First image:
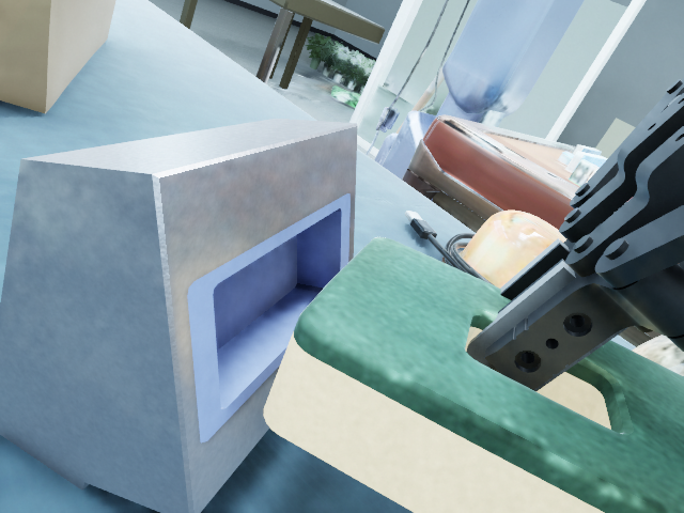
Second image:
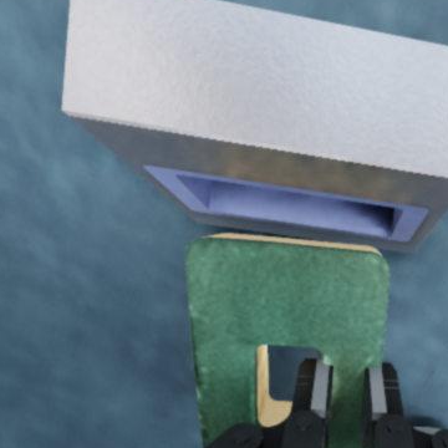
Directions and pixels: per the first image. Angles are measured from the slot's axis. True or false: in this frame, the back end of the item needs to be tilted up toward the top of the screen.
True
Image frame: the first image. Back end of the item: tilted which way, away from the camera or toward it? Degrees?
Away from the camera, 11°
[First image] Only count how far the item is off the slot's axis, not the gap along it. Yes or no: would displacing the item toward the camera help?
Yes
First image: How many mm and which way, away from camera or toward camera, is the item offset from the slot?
1.6 mm away from the camera.
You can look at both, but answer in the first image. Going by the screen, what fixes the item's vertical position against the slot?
Bring it higher
